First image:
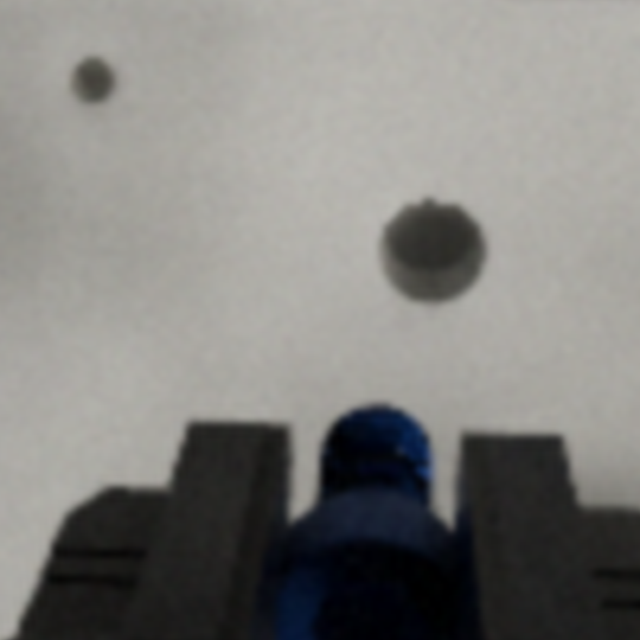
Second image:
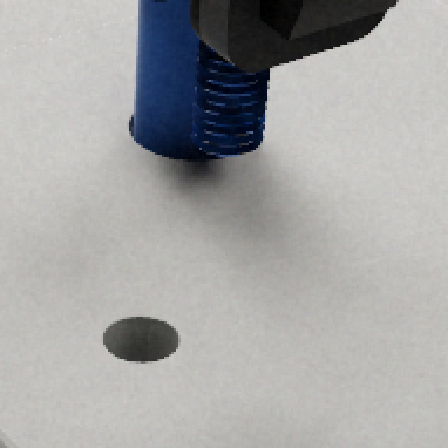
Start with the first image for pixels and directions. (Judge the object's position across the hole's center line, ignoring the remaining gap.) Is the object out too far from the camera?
Yes
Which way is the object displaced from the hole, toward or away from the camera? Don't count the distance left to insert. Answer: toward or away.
away
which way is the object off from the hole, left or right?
left
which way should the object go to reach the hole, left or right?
right
